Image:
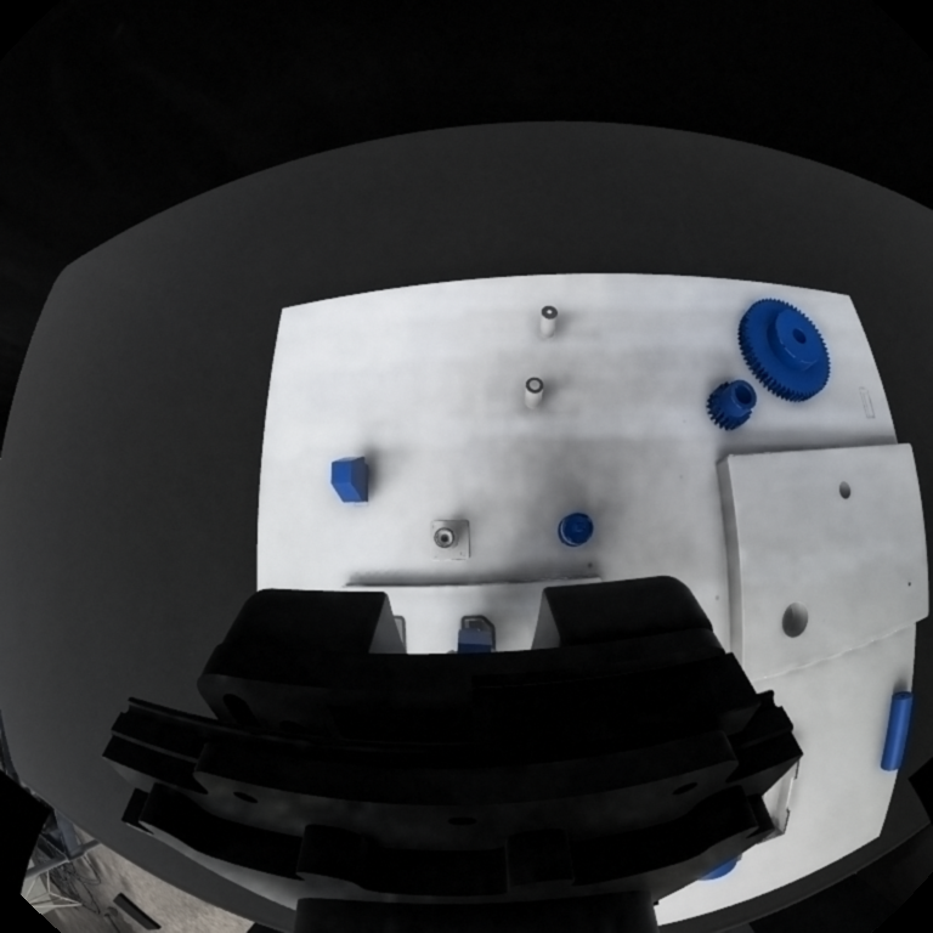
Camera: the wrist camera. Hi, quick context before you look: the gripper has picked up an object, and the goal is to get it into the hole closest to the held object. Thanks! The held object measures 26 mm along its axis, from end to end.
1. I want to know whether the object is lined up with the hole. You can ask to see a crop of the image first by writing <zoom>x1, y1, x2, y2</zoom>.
<zoom>410, 580, 540, 710</zoom>
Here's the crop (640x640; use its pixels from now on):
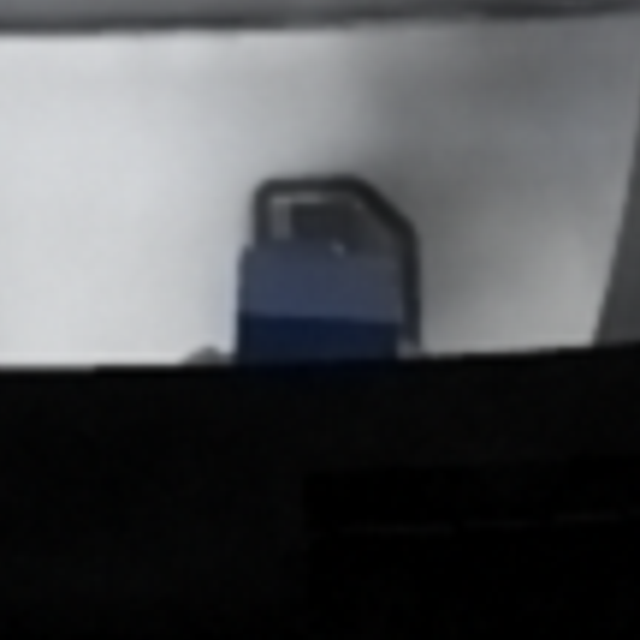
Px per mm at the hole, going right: 11.5
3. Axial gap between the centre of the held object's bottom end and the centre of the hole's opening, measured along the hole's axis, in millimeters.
Hard to tell when looking along the axis: probably 0 to 7 mm. A look from the side would help.
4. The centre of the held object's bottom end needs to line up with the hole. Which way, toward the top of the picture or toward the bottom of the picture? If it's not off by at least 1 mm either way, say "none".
Up
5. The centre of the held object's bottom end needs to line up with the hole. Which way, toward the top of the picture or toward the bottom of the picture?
Up
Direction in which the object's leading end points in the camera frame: [0.00, 0.07, 1.00]
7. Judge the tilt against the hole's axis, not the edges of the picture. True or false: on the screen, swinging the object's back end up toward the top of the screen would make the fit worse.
False
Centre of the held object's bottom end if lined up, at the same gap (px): [330, 311]
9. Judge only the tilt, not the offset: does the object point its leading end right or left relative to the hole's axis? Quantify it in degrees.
6 deg left
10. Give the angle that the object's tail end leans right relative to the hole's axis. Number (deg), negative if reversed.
6
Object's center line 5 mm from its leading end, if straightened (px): [300, 339]
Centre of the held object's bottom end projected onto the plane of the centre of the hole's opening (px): [308, 323]
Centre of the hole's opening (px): [333, 306]
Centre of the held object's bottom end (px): [306, 328]
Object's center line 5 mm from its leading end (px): [306, 349]
